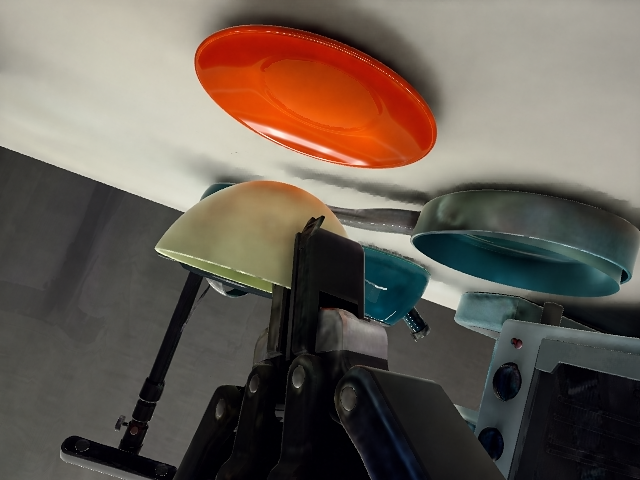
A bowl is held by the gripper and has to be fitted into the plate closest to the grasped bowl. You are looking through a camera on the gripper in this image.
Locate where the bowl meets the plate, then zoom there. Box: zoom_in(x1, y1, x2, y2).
zoom_in(140, 0, 520, 380)
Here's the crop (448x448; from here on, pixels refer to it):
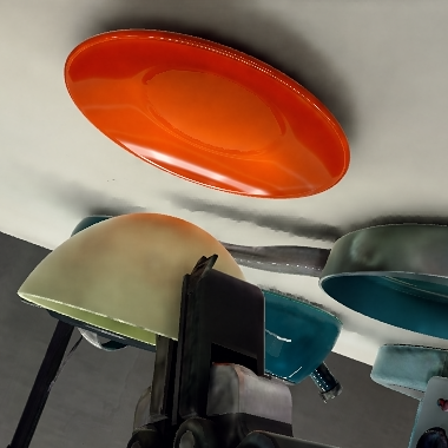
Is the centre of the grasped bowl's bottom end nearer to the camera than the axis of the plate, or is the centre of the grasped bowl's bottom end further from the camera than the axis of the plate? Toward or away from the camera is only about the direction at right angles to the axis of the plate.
further
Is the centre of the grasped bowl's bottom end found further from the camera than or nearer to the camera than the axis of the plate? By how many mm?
5 mm further
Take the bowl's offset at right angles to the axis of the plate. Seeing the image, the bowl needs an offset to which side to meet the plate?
The left
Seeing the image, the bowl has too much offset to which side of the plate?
The right
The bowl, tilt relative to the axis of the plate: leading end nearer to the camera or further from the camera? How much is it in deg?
1° further
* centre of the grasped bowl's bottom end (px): (179, 225)
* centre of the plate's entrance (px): (209, 136)
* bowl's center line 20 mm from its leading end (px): (161, 279)
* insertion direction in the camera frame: [0.32, -0.93, 0.17]
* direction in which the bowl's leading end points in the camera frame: [0.30, -0.93, 0.19]
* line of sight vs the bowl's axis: 74°
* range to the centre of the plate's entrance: 17.7 cm
